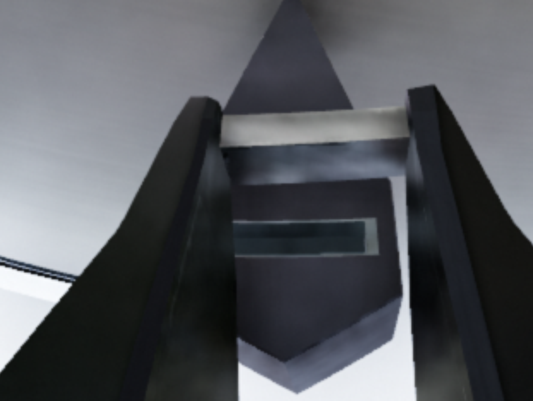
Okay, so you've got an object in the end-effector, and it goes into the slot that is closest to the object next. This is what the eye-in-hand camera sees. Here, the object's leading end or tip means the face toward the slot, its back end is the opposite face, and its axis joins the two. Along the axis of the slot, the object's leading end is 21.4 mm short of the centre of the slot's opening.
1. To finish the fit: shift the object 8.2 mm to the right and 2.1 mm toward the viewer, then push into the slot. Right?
No. That move goes the wrong way. Shift the object 8.2 mm to the left and 2.1 mm toward the viewer. Then slide it straight in.
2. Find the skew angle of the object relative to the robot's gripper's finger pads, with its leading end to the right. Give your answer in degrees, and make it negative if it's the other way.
0
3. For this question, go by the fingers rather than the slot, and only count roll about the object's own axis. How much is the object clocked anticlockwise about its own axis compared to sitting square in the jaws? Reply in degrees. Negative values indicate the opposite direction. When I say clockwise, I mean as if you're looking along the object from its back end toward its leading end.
3
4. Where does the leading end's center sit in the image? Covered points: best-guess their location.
(321, 166)
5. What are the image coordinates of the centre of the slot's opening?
(284, 238)
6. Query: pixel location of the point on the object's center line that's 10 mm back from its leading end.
(319, 131)
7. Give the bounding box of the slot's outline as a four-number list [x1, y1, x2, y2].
[203, 220, 367, 253]
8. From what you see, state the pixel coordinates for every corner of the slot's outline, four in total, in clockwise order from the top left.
(206, 222), (364, 220), (367, 252), (203, 253)
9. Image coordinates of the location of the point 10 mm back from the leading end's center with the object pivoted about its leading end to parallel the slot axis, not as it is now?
(319, 131)
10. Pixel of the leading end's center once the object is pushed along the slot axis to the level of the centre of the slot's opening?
(325, 224)
